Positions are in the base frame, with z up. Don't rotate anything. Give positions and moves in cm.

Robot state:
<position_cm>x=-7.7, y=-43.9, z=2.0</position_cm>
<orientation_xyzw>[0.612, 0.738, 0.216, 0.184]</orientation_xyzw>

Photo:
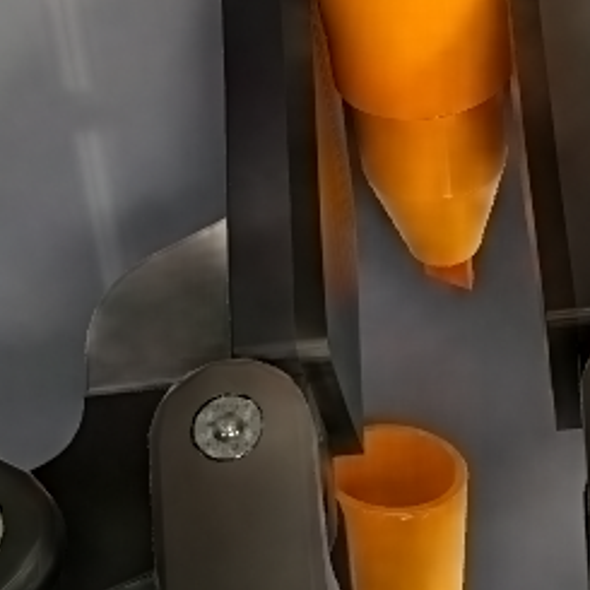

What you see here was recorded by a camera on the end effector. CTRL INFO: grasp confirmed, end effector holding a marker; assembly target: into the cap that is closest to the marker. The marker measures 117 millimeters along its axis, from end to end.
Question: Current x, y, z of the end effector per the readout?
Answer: x=-7.7, y=-43.9, z=2.0

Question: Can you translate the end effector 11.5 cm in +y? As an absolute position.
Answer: x=-7.7, y=-32.4, z=2.0

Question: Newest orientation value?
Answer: [0.612, 0.738, 0.216, 0.184]
